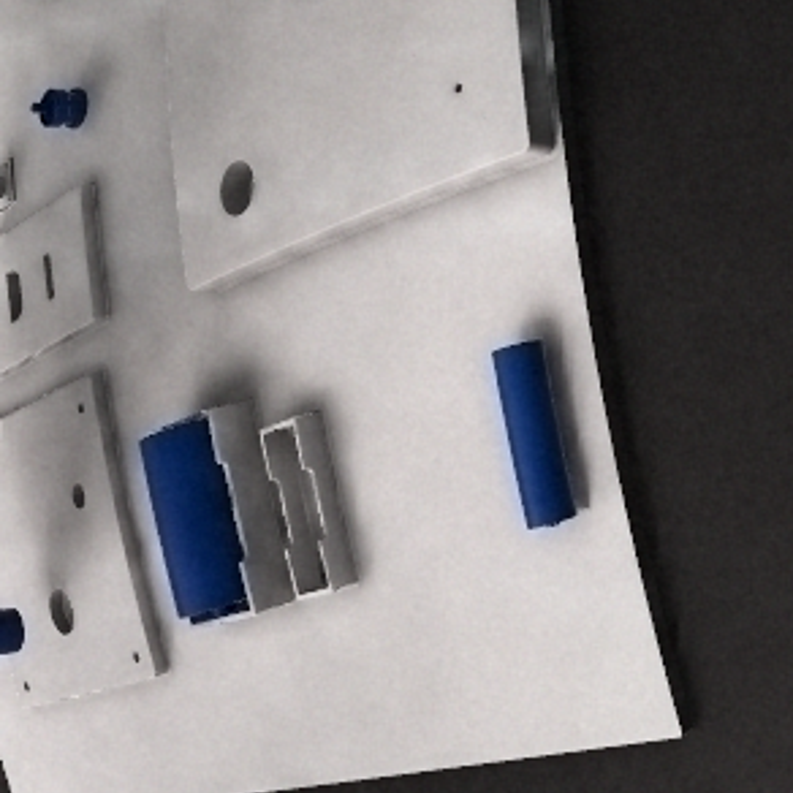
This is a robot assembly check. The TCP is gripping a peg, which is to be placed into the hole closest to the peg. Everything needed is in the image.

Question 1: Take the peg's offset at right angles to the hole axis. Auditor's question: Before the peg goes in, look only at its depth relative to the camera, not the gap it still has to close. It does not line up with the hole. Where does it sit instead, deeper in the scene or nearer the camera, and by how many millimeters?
Deeper in the scene, 11 mm
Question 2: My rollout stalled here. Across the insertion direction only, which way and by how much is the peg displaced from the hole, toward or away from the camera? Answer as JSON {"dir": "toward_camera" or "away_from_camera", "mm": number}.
{"dir": "away_from_camera", "mm": 11}
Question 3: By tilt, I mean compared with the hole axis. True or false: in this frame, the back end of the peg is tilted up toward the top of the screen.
True
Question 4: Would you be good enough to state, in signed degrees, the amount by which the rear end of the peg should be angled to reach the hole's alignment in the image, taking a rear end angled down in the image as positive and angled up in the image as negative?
+9°
